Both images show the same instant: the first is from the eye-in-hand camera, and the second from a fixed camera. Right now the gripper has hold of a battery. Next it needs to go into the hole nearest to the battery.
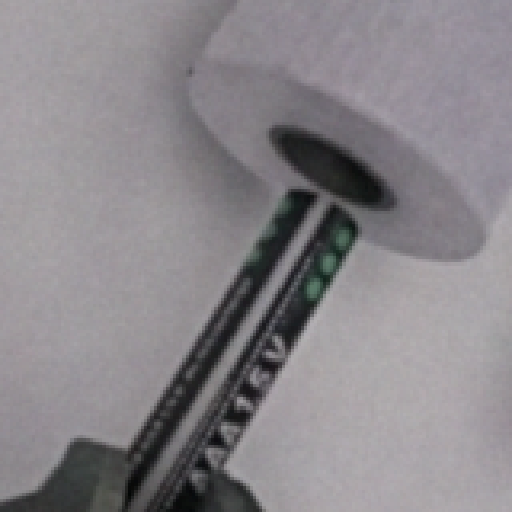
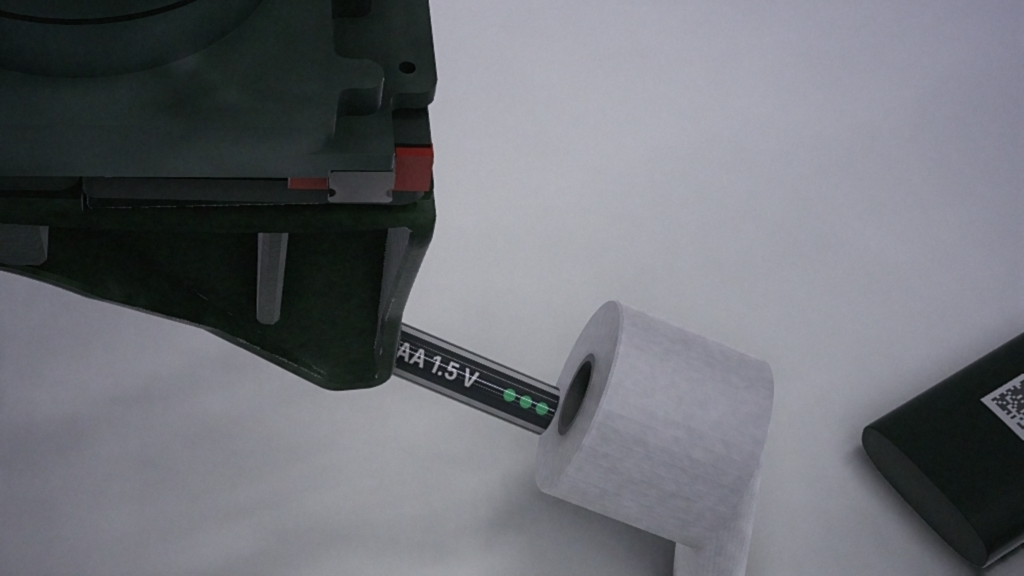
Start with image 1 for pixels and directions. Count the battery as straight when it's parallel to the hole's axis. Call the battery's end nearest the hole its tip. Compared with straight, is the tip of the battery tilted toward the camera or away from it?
The tip is tilted 3° away from the camera.

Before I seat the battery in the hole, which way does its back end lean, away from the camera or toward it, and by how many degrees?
Toward the camera, by 3 degrees.

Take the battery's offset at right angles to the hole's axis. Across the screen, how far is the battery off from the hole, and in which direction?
2 mm to the right

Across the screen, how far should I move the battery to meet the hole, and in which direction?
2 mm to the left

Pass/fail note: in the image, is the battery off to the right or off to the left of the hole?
Off to the right

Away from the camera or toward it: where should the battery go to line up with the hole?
Toward it

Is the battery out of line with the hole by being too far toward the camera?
No
